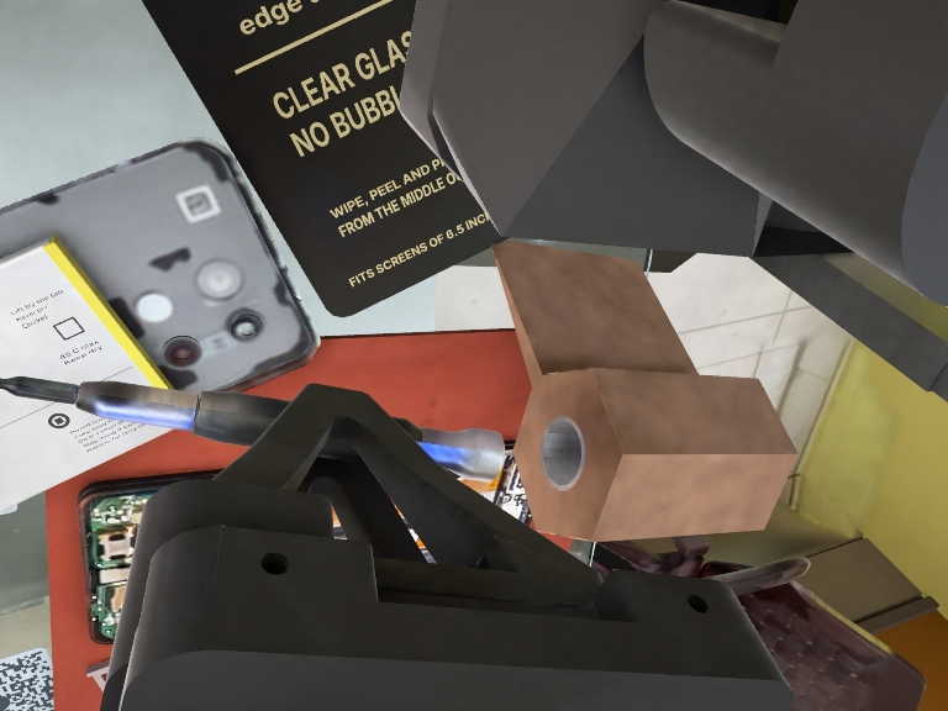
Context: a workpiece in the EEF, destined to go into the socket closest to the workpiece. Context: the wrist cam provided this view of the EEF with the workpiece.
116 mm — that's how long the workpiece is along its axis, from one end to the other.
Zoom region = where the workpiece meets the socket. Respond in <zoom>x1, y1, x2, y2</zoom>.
<zoom>400, 380, 630, 610</zoom>
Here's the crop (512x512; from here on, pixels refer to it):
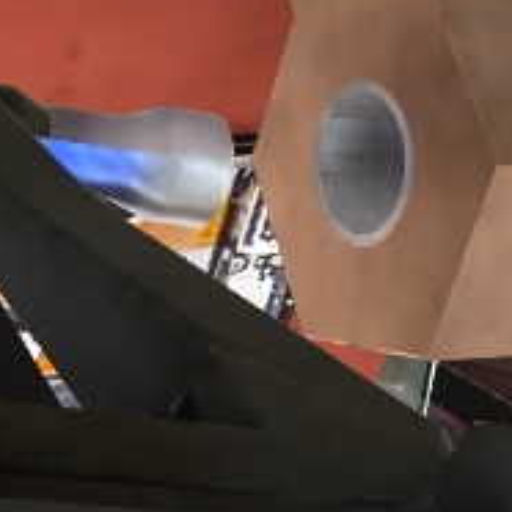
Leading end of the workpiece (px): (210, 171)
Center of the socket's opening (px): (360, 162)
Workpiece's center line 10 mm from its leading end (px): (123, 158)
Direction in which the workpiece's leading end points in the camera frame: [0.92, 0.18, 0.35]
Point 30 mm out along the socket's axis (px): (127, 163)
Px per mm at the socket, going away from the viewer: 5.2
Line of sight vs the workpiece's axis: 67 deg
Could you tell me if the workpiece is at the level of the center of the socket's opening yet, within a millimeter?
No
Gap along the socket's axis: 21 mm
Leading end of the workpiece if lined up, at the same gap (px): (200, 162)
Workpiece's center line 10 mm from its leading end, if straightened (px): (127, 171)
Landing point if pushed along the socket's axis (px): (372, 170)
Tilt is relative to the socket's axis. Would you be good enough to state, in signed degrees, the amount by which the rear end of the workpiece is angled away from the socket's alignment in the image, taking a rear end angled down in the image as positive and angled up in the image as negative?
-8°
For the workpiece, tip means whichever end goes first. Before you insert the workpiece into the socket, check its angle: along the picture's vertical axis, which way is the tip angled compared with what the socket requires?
Down
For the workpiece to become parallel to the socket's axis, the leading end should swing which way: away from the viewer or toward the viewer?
Away
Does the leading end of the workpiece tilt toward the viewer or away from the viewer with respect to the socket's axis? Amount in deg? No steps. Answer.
7 deg toward
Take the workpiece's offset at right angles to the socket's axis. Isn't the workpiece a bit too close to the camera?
Yes
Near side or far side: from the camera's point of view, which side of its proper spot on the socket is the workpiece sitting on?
Near side
